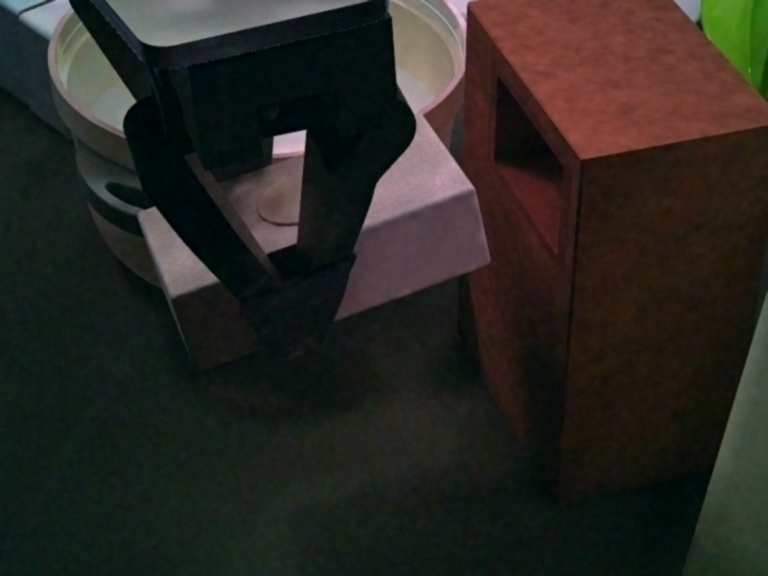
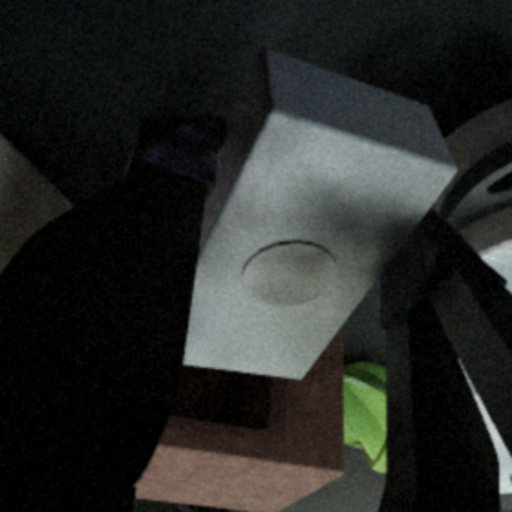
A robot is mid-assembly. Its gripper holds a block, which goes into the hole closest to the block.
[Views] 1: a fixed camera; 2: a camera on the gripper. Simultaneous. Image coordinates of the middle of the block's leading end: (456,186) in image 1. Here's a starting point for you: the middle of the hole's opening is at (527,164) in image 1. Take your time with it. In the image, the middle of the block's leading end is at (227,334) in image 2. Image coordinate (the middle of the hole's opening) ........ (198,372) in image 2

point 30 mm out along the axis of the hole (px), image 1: (405,186)
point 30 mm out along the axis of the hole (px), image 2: (239,323)

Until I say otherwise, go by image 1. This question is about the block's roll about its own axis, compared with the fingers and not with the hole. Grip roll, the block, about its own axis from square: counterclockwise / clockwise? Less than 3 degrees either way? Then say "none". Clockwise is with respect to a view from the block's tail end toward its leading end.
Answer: counterclockwise
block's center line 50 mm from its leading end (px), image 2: (311,190)

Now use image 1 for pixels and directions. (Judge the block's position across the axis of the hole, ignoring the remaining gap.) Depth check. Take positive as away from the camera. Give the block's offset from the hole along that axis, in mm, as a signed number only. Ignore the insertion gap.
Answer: +3.1

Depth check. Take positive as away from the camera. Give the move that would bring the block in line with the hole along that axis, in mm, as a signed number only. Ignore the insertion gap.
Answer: -3.1
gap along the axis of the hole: 17.1 mm
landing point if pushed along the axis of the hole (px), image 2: (205,360)
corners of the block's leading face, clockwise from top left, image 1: (420,109), (476,187), (492,265), (437,185)

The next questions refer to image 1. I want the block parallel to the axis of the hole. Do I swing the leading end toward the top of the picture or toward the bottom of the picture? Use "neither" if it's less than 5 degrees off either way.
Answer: down

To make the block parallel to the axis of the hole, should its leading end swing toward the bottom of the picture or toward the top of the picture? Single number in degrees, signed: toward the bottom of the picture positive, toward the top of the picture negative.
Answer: +9
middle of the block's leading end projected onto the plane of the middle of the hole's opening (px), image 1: (524,173)

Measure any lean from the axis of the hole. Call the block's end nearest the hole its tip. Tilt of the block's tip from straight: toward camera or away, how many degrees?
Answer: Toward, 6°

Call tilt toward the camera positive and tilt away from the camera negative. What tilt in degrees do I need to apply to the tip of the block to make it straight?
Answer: -6°

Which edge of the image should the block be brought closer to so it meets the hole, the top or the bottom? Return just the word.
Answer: top

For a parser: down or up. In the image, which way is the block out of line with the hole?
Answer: down

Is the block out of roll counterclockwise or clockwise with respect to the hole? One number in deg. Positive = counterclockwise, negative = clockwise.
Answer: +4
